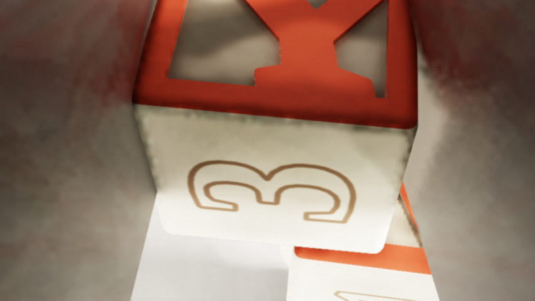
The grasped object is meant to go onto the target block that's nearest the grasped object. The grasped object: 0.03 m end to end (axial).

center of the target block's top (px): (404, 174)
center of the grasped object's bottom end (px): (283, 155)
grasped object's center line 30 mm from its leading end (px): (286, 10)
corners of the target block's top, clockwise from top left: (316, 76), (503, 101), (507, 286), (291, 257)
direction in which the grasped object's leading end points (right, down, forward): [-0.04, 0.59, 0.81]
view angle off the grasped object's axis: 33 degrees
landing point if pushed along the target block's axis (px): (283, 160)
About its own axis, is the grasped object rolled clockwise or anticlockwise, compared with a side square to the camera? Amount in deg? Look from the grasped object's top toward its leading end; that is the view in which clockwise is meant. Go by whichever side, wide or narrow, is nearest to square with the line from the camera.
clockwise, 5 degrees
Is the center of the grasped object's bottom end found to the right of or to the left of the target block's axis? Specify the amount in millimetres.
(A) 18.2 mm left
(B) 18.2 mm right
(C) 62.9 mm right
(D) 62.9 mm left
A
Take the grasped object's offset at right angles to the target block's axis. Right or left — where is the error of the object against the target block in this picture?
Left
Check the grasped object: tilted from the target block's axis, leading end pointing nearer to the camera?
yes
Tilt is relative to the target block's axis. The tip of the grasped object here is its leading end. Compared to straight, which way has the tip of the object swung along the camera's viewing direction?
Toward the camera
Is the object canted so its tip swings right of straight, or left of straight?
Right
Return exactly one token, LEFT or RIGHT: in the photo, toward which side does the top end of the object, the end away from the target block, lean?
LEFT
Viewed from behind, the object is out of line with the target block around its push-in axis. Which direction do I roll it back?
Clockwise
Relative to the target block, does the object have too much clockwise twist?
No.
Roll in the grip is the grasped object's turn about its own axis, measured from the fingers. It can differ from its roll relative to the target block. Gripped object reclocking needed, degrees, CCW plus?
+7°
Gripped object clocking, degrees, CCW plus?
-7°
